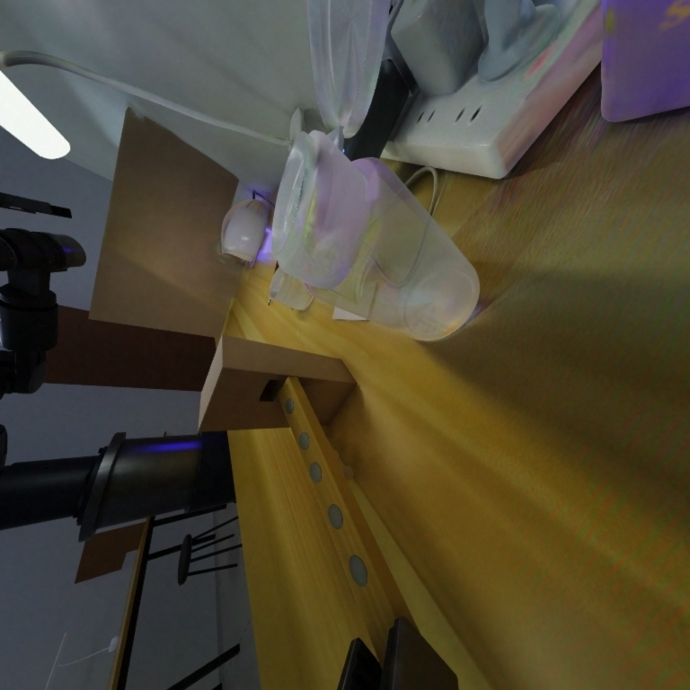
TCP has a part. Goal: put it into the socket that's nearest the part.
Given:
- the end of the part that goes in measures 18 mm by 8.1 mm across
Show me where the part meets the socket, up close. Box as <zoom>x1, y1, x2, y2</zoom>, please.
<zoom>200, 320, 340, 460</zoom>
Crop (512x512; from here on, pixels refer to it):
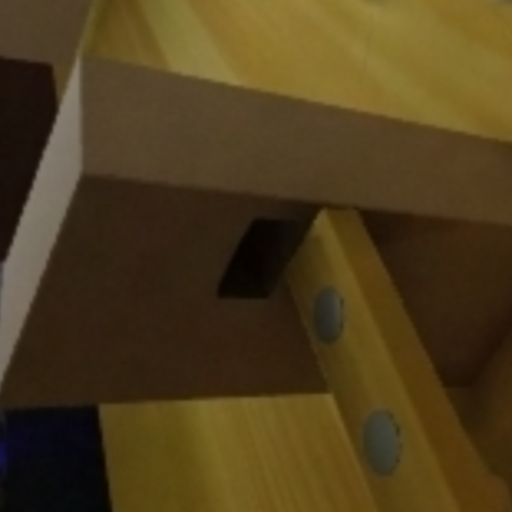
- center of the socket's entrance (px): (260, 260)
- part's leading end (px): (319, 239)
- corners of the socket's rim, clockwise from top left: (252, 217), (308, 222), (268, 299), (212, 297)
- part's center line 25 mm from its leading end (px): (366, 347)
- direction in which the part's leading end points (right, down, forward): [-0.49, -0.64, 0.59]
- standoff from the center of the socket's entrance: 3 mm
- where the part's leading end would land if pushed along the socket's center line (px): (316, 228)
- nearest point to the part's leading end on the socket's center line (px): (263, 271)
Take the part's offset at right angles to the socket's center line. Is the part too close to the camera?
Yes.
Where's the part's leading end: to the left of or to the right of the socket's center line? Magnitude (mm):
11 mm right
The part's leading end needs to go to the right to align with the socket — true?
no
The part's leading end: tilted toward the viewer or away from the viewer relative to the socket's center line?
toward
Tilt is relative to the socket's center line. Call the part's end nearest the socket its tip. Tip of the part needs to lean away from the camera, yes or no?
Yes
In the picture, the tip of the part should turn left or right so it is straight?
right
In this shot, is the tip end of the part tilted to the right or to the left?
It's tilted to the left.
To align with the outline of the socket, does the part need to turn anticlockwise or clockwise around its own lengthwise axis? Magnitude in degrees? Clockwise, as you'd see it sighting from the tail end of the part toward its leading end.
0.8° anticlockwise
